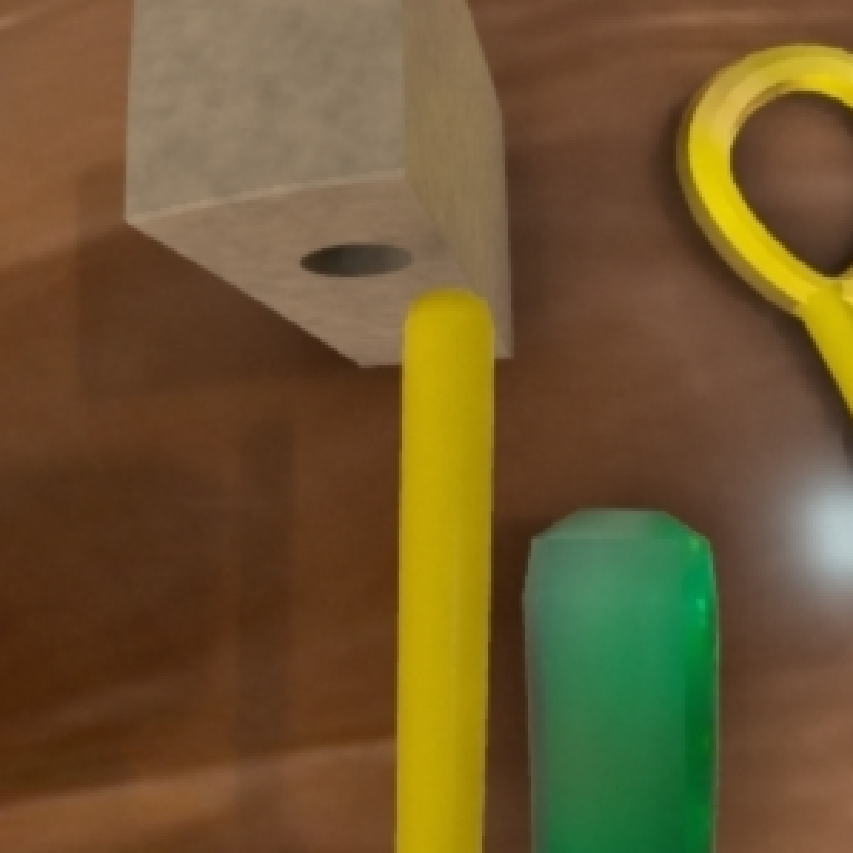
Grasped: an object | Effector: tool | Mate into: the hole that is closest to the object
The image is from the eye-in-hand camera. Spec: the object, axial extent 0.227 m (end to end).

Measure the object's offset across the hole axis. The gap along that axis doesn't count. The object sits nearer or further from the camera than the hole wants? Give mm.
Nearer, 6.5 mm.

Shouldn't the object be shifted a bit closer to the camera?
No

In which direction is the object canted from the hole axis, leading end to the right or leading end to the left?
Right

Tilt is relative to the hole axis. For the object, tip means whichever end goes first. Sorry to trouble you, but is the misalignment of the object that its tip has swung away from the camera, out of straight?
Yes

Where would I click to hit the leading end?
(449, 295)

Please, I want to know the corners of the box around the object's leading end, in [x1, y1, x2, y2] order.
[410, 282, 489, 307]

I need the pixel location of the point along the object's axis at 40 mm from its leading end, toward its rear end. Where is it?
(436, 726)

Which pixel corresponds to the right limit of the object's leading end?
(489, 297)

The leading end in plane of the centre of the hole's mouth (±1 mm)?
No

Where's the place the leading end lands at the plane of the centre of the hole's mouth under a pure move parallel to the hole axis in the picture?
(447, 237)

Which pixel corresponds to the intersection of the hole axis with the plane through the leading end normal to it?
(358, 315)
